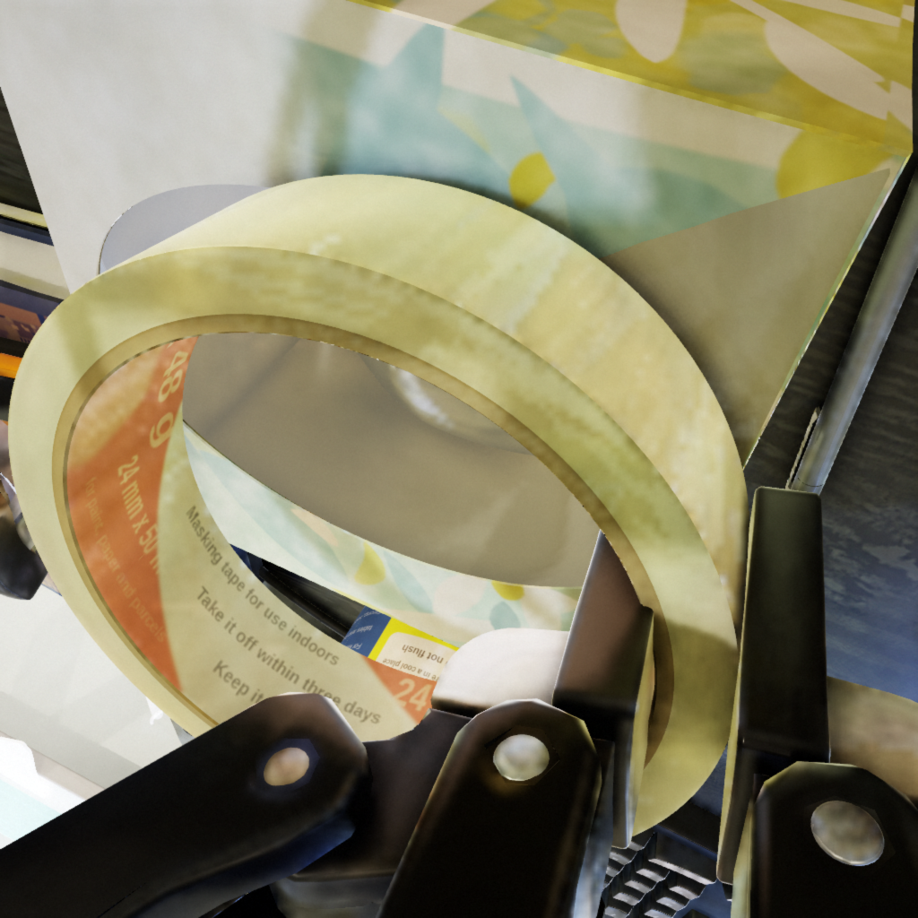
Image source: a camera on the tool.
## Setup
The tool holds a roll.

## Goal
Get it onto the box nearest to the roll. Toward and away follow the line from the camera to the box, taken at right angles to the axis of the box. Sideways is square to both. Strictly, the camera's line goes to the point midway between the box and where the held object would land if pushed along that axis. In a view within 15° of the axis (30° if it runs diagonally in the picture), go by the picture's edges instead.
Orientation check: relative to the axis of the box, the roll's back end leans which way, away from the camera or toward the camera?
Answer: toward
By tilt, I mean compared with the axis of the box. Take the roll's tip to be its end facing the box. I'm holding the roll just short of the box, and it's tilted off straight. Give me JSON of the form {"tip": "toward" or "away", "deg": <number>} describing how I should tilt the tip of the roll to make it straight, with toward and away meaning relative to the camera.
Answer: {"tip": "toward", "deg": 10}
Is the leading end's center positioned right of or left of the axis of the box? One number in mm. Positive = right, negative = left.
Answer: 16
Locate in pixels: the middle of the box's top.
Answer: [353, 404]
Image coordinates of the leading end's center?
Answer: [410, 503]
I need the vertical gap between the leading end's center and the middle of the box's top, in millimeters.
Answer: 10 mm
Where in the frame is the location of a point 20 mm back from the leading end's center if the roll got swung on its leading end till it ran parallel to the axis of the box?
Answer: [341, 608]
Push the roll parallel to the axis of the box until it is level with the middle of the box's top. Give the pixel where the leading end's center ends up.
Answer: [439, 458]
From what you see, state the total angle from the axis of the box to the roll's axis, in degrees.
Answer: 10°
